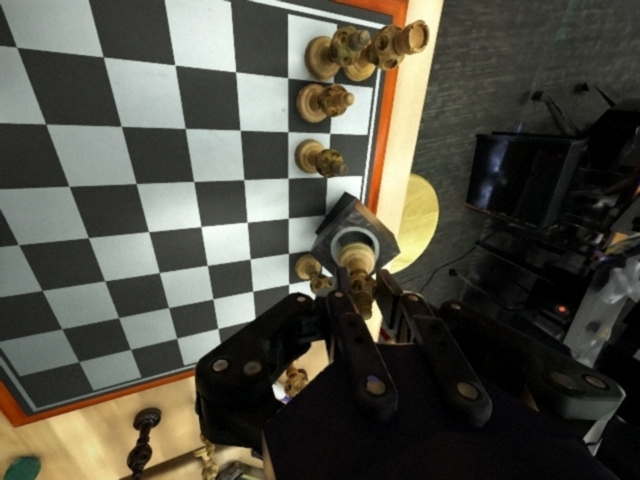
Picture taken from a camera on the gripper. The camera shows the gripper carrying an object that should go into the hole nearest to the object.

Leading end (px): (355, 257)
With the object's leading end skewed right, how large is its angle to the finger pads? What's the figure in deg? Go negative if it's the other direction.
1
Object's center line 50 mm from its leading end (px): (363, 295)
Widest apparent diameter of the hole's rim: 41 px
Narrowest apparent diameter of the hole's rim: 37 px
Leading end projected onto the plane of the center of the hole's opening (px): (356, 254)
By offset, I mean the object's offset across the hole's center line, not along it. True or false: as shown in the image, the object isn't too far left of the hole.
True
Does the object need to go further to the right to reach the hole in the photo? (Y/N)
N
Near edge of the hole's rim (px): (356, 230)
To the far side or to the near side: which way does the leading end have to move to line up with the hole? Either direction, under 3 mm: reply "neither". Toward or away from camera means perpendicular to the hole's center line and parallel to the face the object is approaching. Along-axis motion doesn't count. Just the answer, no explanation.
Near side
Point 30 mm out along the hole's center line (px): (353, 265)
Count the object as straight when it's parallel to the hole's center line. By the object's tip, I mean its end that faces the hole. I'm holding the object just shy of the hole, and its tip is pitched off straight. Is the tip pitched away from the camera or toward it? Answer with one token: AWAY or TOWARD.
TOWARD
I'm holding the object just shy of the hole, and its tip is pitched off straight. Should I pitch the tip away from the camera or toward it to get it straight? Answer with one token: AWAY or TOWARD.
AWAY
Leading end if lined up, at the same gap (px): (354, 252)
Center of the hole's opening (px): (354, 249)
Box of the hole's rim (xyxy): [334, 230, 375, 268]
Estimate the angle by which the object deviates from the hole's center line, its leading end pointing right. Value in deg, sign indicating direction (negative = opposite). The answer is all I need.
-7
